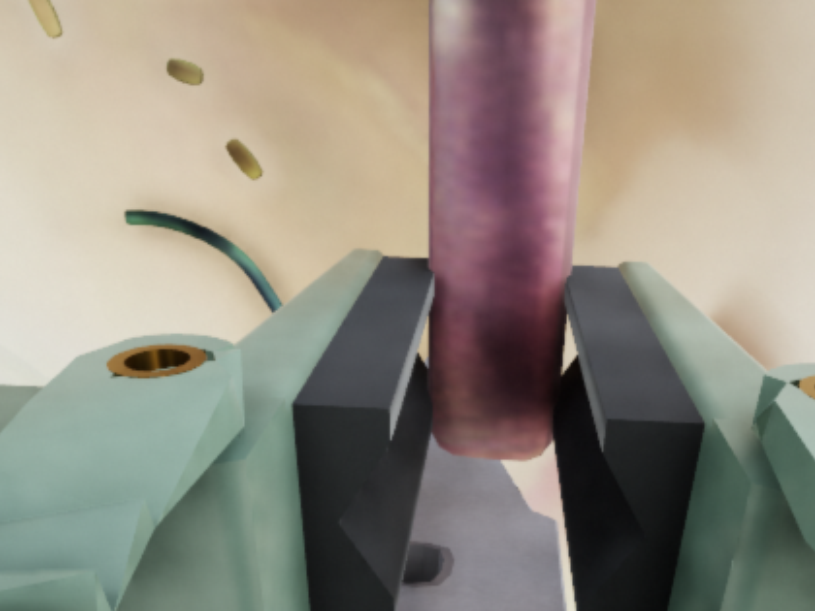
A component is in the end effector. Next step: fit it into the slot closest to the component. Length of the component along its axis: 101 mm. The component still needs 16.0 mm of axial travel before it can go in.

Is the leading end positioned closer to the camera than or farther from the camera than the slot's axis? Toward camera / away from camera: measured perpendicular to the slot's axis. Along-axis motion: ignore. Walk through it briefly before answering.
Leading end at [495, 454], slot at [378, 560]
Gap along the axis ≈ 16.0 mm
Pushed straight in, it lands at [484, 543]
Its miss has a component of 24.6 px farther from the camera
Scale that way ≈ 3.88 px/mm
Offset = 24.6 / 3.88 = 6.3 mm
=> Farther

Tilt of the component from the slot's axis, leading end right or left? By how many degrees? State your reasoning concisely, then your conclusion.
Leading end at [495, 454]
50 mm back along its center line: [510, 71]
If it were straight, that would be at [540, 73]
The difference has a component of 29.5 px left
At about 8.66 px/mm, that's 29.5 / 8.66 = 3.4 mm
Its rear end leans asin(3.4 / 50) = 4° that way, so its leading end points right
=> 4° right

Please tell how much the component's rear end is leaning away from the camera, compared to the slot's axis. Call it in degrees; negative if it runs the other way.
+1
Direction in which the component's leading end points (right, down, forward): [-0.03, 0.88, 0.47]
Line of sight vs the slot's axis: 53°
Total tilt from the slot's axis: 4°
